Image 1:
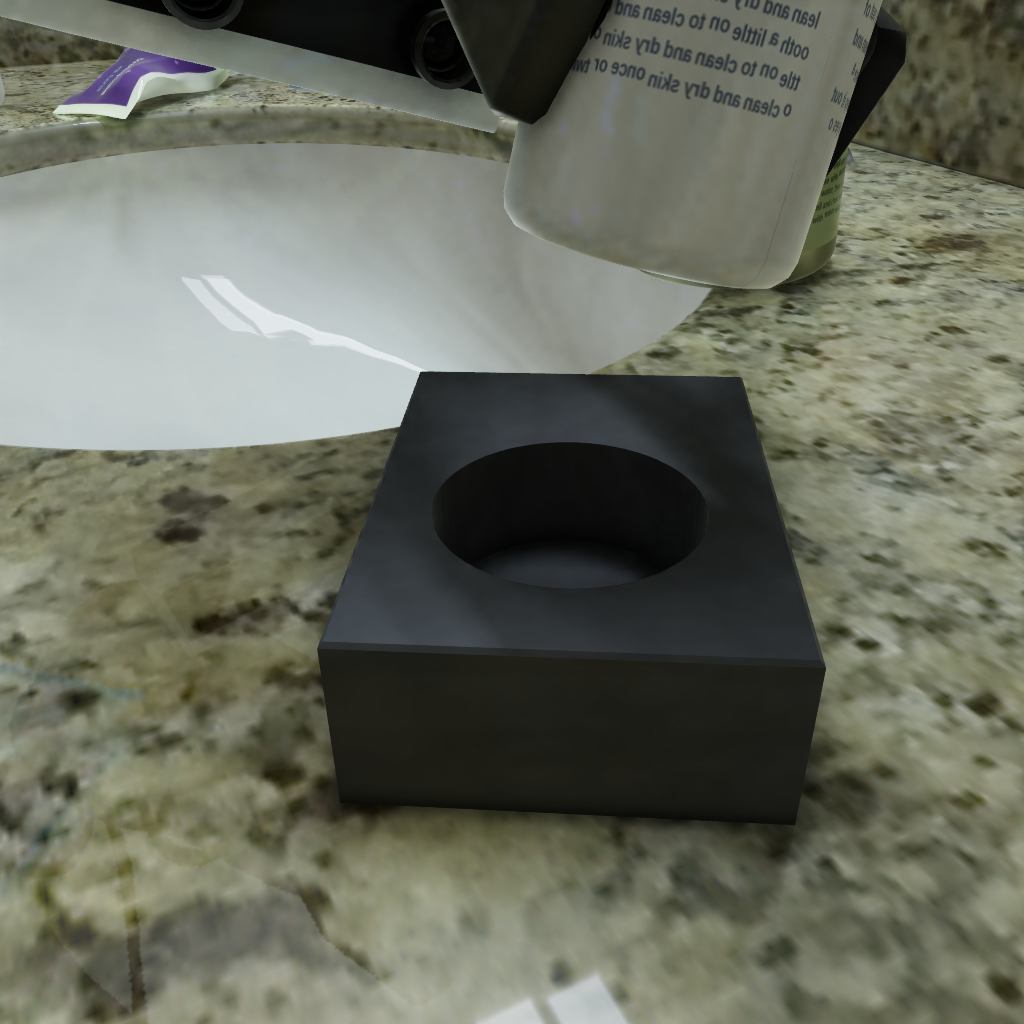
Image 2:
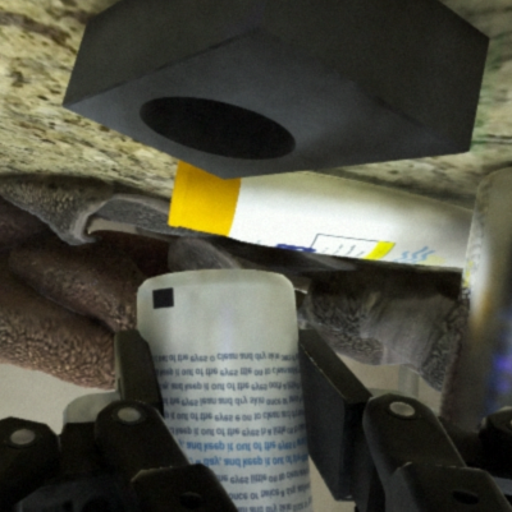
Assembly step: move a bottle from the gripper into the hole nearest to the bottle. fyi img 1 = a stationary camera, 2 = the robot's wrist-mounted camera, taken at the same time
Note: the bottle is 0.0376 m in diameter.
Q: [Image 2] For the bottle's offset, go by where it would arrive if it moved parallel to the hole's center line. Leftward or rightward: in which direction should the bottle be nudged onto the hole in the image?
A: Leftward
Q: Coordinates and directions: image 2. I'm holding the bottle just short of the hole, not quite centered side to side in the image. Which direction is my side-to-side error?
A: Rightward.
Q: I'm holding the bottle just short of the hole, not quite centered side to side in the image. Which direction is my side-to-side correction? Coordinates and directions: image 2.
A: Leftward.
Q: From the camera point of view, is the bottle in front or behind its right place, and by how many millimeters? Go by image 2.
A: Behind, 3.0 mm
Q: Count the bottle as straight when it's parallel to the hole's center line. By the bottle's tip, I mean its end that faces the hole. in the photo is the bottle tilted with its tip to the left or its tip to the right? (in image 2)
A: left
